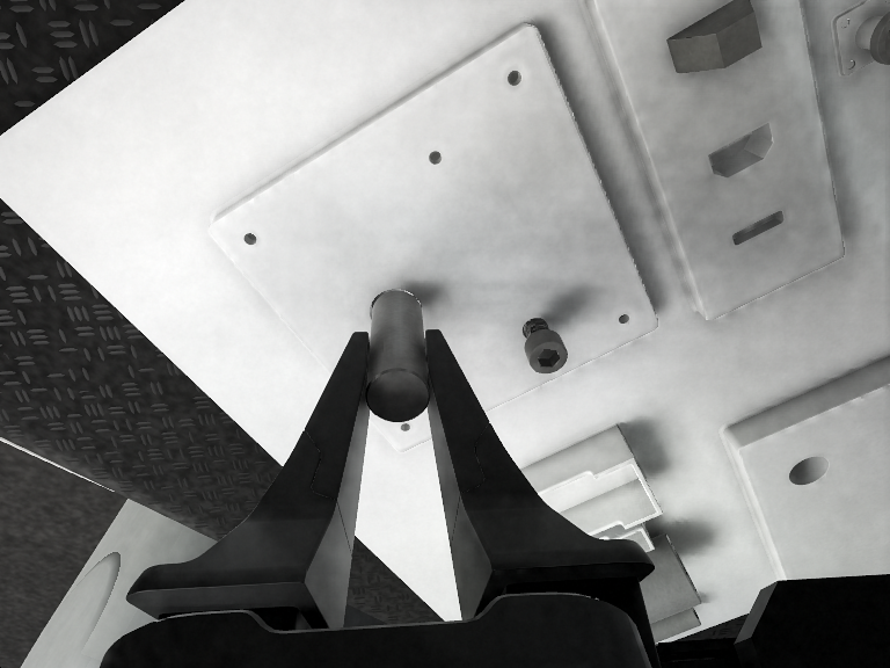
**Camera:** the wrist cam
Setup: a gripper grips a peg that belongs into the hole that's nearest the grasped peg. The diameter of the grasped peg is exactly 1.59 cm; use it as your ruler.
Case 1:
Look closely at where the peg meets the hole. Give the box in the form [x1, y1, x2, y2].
[300, 210, 560, 470]
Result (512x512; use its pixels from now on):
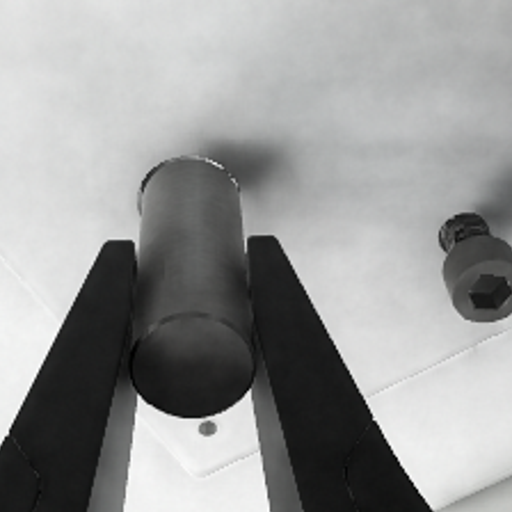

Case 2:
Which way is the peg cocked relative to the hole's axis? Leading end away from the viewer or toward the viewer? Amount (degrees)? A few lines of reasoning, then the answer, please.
If it were straight, the peg would be seen about 30° from end-on
It's seen about 25° from end-on
Its rear end leans 30 - 25 = 5° toward the viewer, so its leading end points away from the viewer
So: 5° away

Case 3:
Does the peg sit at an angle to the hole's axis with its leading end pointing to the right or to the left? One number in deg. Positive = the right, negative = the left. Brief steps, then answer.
Leading end at (191,202)
30 mm back along its center line: (192,293)
If it were straight, that would be at (195,308)
The difference has a component of 2.3 px to the left
At about 7.14 px/mm, that's 2.3 / 7.14 = 0.3 mm
Its rear end leans asin(0.3 / 30) = 1° that way, so its leading end points to the right
So: 1

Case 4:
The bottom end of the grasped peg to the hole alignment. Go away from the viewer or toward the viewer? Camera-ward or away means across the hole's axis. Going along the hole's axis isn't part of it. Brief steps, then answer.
Leading end at (191,202), hole at (189,201)
Gap along the axis ≈ 6.6 mm
Pushed straight in, it lands at (190,183)
Its miss has a component of 18.3 px toward the viewer
Scale that way ≈ 5.15 px/mm
Offset = 18.3 / 5.15 = 3.6 mm
So: away

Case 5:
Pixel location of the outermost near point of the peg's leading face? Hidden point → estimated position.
(190,157)

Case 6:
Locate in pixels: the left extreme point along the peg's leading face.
(142,203)

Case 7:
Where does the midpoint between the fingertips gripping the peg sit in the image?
(181,259)

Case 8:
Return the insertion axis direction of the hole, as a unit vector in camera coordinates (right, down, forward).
[-0.09, -0.53, 0.84]

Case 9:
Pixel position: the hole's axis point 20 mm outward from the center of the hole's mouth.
(190,265)

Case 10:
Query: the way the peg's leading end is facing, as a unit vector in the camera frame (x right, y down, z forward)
[-0.08, -0.45, 0.89]
